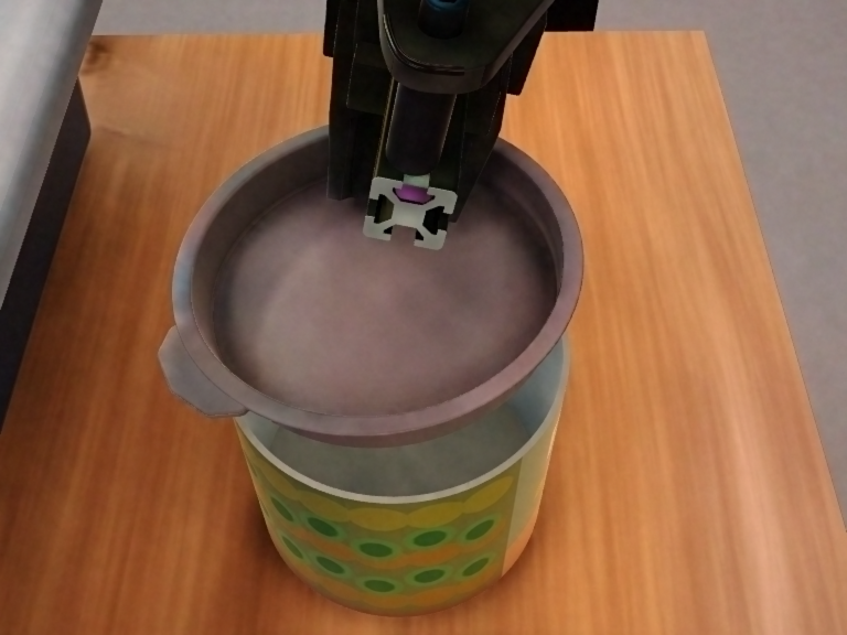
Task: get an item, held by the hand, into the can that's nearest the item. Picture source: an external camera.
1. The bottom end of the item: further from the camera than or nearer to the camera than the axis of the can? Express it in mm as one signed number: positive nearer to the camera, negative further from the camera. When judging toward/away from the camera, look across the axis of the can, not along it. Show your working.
Bottom at (383, 294), can at (395, 344)
Gap along the axis ≈ 13.9 mm
Pushed straight in, it lands at (385, 340)
Its miss has a component of 3.6 px further from the camera
Scale that way ≈ 4.52 px/mm
Offset = 3.6 / 4.52 = 0.8 mm
Answer: -0.8
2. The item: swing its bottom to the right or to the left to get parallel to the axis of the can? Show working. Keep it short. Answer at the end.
Bottom at (383, 294)
10 mm back along its center line: (376, 256)
If it were straight, that would be at (381, 256)
The difference has a component of 4.7 px to the left
At about 6.19 px/mm, that's 4.7 / 6.19 = 0.8 mm
Its top leans asin(0.8 / 10) = 5° that way, so its bottom points to the right
Answer: Left
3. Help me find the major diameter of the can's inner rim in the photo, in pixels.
336
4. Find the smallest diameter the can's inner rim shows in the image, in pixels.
277
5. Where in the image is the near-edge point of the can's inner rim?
(403, 498)
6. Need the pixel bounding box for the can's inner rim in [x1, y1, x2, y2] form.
[227, 219, 562, 497]
